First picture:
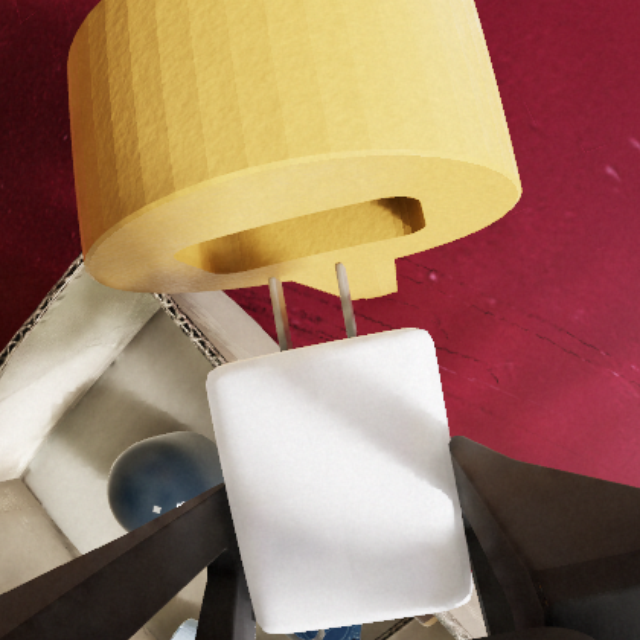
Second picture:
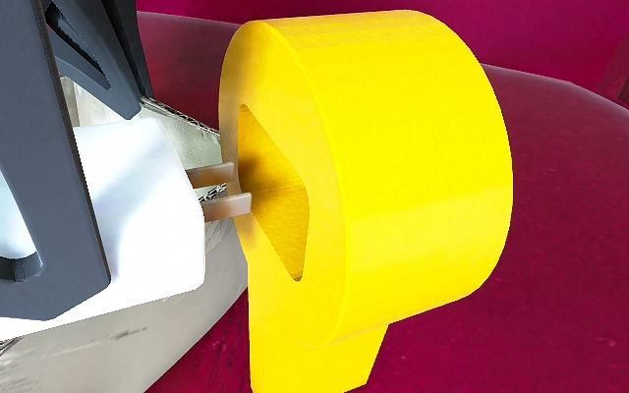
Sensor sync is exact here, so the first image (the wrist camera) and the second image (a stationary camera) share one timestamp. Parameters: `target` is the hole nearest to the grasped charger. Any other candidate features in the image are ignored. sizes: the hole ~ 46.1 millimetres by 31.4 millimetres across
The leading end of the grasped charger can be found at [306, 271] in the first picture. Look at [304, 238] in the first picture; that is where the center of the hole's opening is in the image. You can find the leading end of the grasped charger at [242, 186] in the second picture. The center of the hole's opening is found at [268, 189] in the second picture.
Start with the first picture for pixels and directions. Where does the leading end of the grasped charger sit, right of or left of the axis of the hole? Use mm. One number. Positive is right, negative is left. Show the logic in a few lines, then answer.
Leading end at [306, 271], hole at [304, 238]
Gap along the axis ≈ 7.1 mm
Pushed straight in, it lands at [300, 236]
Its miss has a component of 3.8 px left
Scale that way ≈ 5.28 px/mm
Offset = 3.8 / 5.28 = 0.7 mm
=> -0.7
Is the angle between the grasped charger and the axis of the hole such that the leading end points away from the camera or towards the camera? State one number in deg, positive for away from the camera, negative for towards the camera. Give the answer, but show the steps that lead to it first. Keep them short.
Leading end at [306, 271]
50 mm back along its center line: [354, 531]
If it were straight, that would be at [354, 531]
The difference has a component of 0.3 px towards the camera
At about 1.11 px/mm, that's 0.3 / 1.11 = 0.3 mm
Its tail end leans asin(0.3 / 50) = 0° that way
=> 0
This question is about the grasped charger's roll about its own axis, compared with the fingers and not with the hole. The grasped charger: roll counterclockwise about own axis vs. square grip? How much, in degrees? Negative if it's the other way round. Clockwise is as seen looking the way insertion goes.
-1
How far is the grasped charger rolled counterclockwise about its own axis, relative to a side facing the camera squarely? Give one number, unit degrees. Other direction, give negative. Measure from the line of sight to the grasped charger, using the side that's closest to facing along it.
8
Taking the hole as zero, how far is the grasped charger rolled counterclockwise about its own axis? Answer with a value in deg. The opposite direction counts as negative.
-4
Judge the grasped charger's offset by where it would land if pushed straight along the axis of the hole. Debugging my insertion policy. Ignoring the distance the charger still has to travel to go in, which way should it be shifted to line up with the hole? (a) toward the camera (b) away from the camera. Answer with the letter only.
b
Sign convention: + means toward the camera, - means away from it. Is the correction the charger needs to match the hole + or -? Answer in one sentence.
The correction is -.
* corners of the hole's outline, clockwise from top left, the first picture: [160, 254], [417, 191], [427, 231], [223, 277]
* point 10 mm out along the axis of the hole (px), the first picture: [313, 287]
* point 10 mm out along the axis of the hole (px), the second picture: [231, 197]
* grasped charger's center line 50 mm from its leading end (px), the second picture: [20, 229]
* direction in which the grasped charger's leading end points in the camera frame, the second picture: [0.89, -0.19, 0.40]
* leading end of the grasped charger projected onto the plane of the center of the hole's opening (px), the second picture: [268, 181]
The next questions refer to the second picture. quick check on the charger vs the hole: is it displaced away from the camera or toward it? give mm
toward the camera, 1.4 mm
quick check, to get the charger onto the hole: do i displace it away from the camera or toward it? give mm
away from the camera, 1.4 mm
